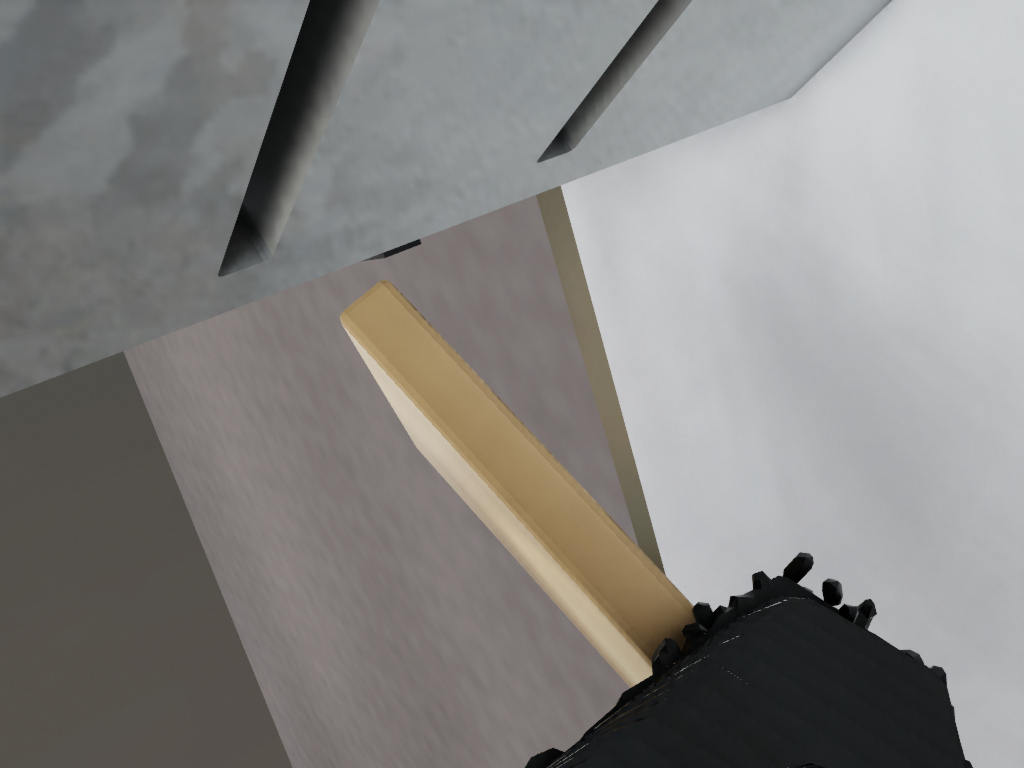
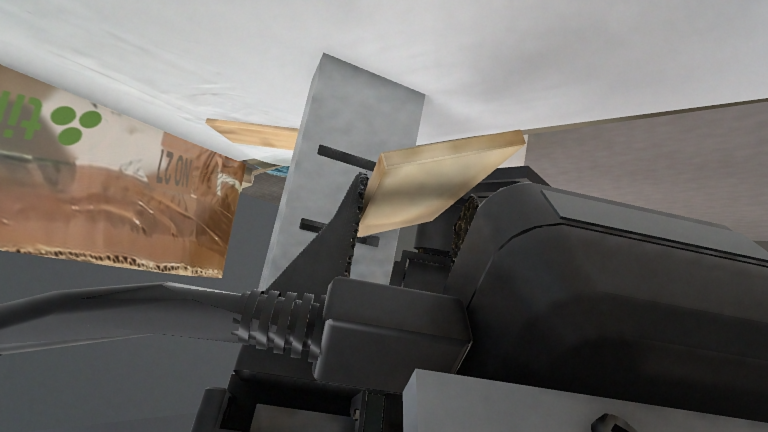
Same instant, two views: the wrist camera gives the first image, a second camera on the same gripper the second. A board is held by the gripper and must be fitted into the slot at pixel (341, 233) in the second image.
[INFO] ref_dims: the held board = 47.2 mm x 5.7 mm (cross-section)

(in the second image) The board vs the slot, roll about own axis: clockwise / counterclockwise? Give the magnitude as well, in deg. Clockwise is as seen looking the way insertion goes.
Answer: counterclockwise, 24°
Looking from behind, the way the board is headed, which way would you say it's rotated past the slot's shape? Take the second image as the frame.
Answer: Counterclockwise.
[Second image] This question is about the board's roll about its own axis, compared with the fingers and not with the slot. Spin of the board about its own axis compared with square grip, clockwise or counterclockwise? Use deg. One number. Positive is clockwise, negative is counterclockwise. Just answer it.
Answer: -24
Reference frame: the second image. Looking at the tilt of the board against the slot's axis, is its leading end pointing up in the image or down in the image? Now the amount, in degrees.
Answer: down, 11°
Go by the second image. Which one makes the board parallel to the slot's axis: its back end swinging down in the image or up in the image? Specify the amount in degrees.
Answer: down, 11°
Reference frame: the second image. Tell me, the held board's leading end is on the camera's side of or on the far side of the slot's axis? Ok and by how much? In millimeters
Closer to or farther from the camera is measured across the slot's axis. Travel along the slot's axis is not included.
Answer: far side, 25 mm
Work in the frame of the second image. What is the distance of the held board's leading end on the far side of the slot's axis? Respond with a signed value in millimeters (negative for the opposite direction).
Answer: 25
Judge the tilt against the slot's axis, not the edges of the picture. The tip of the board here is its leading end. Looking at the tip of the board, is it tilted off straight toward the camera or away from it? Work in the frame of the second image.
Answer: Away
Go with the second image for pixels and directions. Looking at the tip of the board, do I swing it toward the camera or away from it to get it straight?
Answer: Toward
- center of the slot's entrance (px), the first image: [290, 146]
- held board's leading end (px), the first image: [401, 375]
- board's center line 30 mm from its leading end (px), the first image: [590, 583]
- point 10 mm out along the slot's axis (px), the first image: [345, 241]
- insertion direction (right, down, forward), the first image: [-0.50, -0.85, 0.13]
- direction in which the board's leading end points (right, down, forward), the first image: [-0.66, -0.70, 0.26]
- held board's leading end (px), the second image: [392, 224]
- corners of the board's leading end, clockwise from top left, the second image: [349, 228], [429, 211], [432, 220], [352, 238]
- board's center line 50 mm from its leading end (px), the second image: [415, 197]
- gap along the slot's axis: 18 mm
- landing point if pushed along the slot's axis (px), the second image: [380, 226]
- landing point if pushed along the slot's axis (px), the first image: [322, 236]
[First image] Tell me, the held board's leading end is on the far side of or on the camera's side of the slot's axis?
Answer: far side
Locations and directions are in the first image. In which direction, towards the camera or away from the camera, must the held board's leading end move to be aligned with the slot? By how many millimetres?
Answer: towards, 25 mm
